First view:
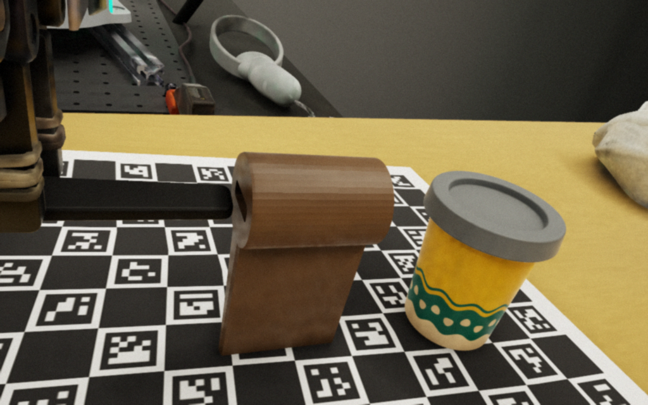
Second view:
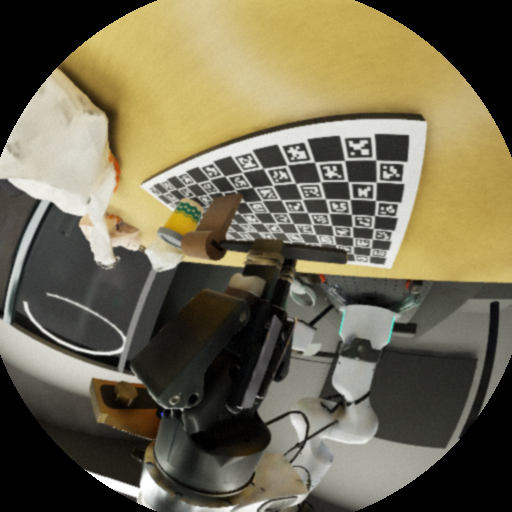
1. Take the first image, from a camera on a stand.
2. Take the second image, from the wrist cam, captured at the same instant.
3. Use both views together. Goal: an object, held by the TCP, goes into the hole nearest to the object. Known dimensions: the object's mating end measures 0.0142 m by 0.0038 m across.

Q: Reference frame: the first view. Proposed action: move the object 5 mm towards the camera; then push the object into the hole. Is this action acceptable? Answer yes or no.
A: No. Twist the object 3.6° counterclockwise, as seen from its tail end. Then make that move, and push it straight in.
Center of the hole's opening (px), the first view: (240, 200)
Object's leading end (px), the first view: (231, 201)
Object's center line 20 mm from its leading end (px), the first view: (156, 199)
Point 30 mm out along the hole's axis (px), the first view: (120, 199)
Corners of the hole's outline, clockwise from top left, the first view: (236, 178), (247, 208), (245, 224), (234, 193)
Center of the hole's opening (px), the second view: (217, 245)
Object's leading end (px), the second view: (222, 245)
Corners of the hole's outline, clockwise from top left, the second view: (212, 238), (223, 247), (221, 252), (209, 243)
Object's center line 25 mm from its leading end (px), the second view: (243, 247)
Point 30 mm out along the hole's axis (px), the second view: (242, 247)
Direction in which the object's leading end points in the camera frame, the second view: [-0.79, -0.10, 0.61]
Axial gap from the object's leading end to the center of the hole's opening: 1 mm
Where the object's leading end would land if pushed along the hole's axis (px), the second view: (221, 245)
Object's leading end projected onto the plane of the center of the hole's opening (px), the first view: (236, 201)
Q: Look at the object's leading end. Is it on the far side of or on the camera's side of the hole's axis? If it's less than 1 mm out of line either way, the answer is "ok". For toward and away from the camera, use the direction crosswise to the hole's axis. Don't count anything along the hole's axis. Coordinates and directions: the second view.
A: Far side
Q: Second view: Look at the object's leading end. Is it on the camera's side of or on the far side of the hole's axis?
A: Far side
